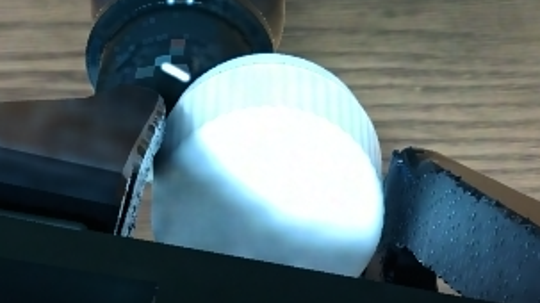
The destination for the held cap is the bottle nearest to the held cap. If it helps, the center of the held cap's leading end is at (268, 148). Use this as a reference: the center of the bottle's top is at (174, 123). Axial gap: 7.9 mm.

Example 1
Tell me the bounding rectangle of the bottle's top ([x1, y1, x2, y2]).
[90, 55, 257, 187]
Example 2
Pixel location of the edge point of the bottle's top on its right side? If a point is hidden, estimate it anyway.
(258, 127)
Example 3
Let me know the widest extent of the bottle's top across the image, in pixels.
168 px
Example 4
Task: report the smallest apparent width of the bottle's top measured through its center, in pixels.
130 px
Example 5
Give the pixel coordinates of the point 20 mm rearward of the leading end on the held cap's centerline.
(268, 215)
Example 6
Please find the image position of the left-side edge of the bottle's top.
(89, 120)
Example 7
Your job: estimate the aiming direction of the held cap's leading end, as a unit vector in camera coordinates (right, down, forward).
[-0.09, -0.32, 0.94]
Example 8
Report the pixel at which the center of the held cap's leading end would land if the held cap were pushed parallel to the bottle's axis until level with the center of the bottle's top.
(268, 114)
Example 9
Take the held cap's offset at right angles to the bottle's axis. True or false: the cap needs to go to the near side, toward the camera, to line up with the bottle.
False
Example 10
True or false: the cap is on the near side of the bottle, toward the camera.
True
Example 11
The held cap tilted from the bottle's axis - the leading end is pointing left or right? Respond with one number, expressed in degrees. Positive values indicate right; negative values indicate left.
1
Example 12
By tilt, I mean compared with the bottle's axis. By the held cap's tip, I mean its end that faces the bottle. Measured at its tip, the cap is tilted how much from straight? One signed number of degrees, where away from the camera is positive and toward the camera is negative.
+14°
